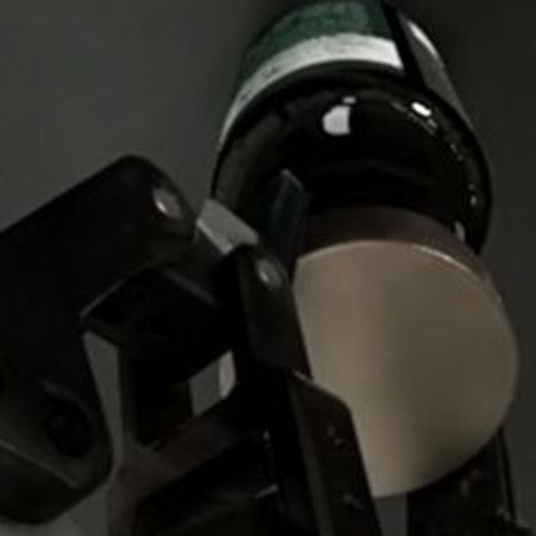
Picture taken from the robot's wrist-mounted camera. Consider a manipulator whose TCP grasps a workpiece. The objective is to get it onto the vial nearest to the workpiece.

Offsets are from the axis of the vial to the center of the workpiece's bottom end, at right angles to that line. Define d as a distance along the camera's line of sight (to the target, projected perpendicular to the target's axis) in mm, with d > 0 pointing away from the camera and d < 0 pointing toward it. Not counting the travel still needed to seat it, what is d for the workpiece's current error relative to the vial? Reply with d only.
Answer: 11.1
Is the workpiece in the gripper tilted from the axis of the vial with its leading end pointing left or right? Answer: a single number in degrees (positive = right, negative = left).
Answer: -1
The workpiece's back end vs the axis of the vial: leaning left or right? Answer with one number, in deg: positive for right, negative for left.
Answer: 1
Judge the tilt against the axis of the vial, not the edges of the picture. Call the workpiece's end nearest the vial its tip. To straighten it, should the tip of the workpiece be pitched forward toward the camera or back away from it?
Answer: The tip should be pitched forward toward the camera.
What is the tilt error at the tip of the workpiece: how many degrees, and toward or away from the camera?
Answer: 5° away from the camera
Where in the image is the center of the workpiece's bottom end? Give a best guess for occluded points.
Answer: [363, 333]
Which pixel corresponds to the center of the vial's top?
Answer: [358, 271]
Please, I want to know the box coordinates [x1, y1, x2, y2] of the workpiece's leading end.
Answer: [225, 204, 498, 445]
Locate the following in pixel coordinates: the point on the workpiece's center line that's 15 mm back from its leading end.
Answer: [368, 373]
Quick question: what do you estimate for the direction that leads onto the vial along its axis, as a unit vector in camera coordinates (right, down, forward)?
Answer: [0.03, -0.53, 0.85]
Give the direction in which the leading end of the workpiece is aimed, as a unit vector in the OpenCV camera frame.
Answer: [0.03, -0.45, 0.89]
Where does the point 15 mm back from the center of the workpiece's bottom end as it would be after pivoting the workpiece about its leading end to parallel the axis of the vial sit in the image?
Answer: [367, 379]
